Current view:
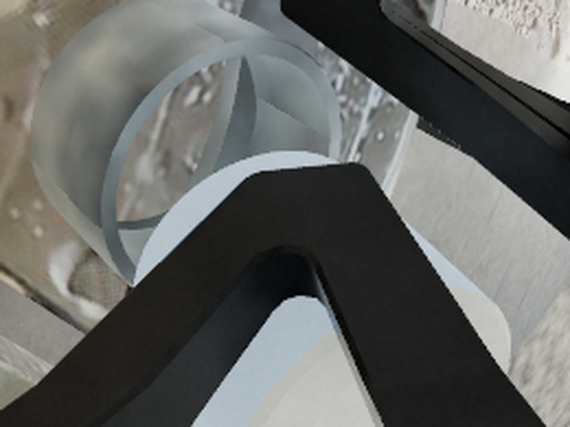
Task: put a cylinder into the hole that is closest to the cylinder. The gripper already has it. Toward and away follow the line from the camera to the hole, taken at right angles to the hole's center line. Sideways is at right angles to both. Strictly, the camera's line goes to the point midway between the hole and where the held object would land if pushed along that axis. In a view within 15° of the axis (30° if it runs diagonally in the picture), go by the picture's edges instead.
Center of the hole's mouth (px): [230, 178]
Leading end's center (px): [254, 263]
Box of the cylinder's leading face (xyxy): [129, 146, 367, 366]
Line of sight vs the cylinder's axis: 44.1°
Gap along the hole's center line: 9.6 mm
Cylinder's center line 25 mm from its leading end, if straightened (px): [385, 367]
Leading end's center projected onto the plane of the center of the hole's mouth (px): [214, 230]
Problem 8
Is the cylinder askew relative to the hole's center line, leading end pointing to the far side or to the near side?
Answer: Far side
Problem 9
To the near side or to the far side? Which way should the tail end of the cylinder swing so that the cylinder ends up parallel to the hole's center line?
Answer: Far side
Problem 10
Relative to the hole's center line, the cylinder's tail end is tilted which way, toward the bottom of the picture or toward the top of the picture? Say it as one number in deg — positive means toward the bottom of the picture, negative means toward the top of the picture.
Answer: 8.5
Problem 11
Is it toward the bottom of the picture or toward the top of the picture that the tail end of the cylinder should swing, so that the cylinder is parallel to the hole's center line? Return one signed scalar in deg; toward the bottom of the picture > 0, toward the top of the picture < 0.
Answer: -8.5
